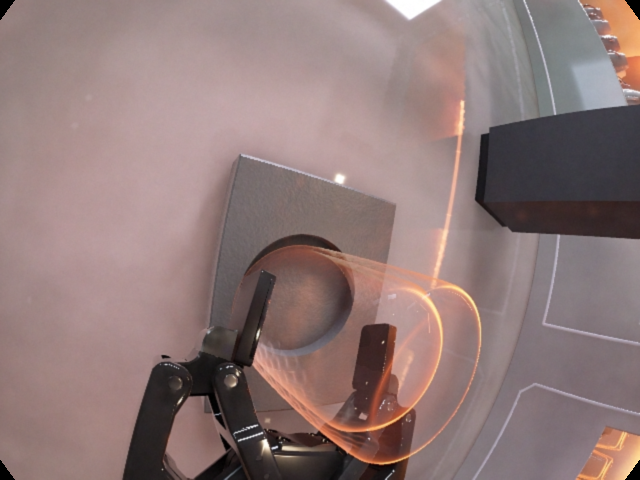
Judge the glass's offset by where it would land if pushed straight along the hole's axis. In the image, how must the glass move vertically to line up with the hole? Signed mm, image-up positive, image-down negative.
+4 mm
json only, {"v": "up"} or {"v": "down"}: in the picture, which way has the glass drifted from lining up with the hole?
{"v": "down"}
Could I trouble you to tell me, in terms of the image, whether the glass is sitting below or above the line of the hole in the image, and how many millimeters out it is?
Below, 4 mm
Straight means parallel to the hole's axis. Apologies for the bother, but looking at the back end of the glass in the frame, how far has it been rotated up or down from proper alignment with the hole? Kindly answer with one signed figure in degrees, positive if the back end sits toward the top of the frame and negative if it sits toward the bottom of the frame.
+2°
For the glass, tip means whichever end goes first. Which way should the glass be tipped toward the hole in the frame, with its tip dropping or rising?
rising
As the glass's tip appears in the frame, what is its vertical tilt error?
Tip tilted down
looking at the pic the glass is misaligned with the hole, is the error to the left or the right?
to the left
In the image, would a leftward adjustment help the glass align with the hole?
No
